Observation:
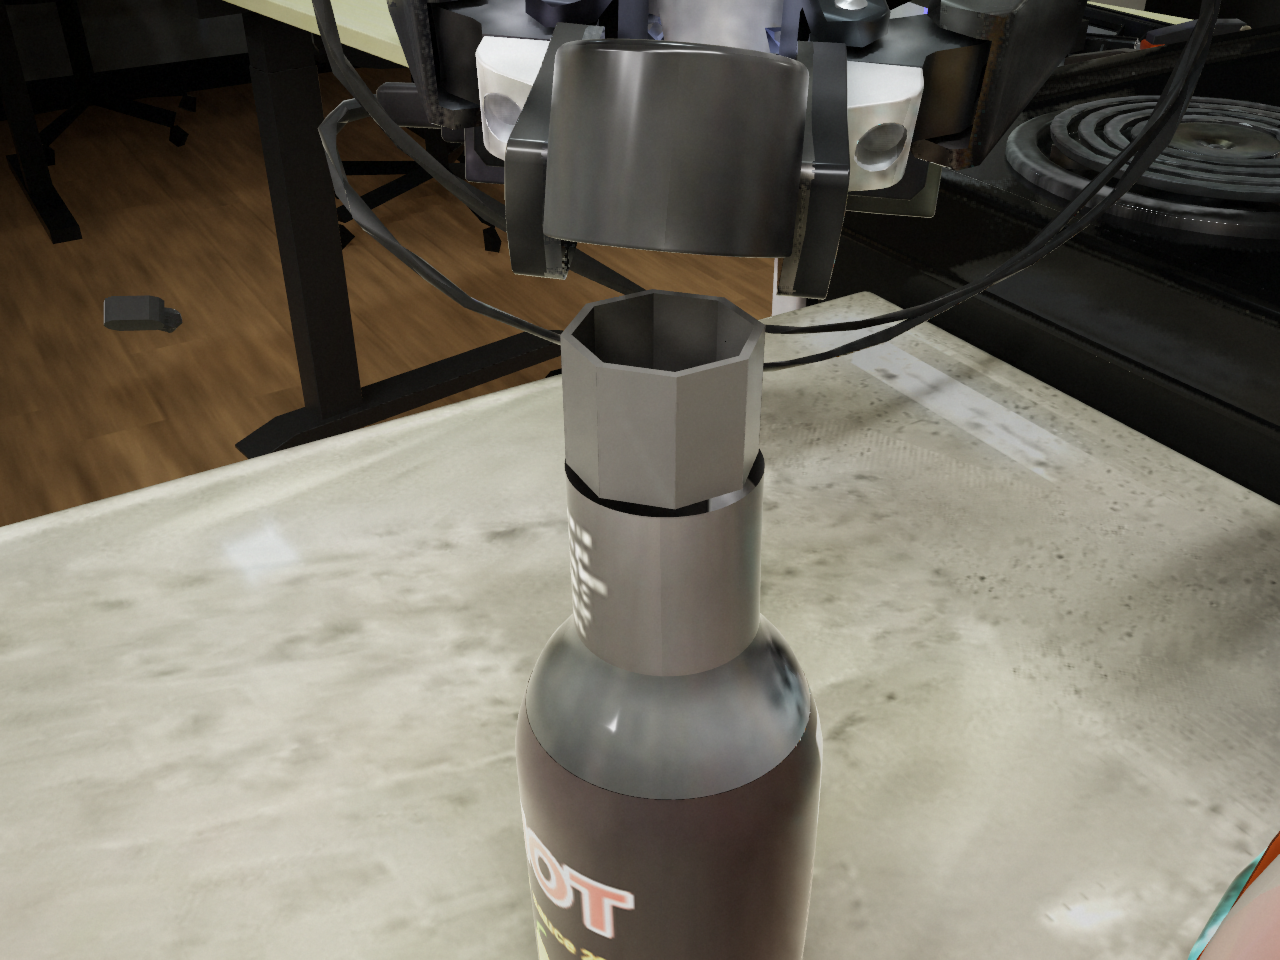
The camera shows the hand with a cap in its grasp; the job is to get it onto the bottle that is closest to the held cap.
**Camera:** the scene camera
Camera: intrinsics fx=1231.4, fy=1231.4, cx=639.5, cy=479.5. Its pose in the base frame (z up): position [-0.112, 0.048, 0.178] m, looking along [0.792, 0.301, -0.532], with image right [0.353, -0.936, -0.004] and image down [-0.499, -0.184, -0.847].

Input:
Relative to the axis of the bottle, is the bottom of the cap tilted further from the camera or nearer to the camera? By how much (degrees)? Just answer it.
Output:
Nearer, 18.0°

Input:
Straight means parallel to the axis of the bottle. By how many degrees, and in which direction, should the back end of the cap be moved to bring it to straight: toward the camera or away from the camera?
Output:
18.0°, toward the camera

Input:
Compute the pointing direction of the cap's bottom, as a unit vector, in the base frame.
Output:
[-0.32, -0.02, -0.95]

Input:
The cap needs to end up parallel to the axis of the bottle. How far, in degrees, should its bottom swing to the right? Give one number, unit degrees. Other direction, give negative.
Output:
4.9

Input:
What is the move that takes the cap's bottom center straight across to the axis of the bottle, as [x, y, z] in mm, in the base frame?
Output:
[-0.2, 0.4, 0.0]

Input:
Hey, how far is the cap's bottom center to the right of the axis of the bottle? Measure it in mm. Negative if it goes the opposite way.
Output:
0.4
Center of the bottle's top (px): (663, 329)
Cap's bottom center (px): (666, 246)
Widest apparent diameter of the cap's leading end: 249 px
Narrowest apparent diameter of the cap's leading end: 15 px
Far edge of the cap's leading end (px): (663, 239)
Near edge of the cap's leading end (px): (670, 255)
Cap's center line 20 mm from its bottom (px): (681, 90)
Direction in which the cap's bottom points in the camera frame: [-0.09, 0.97, 0.24]
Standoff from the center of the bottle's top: 12.2 mm
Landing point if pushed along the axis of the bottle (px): (666, 329)
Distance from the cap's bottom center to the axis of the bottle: 0.4 mm
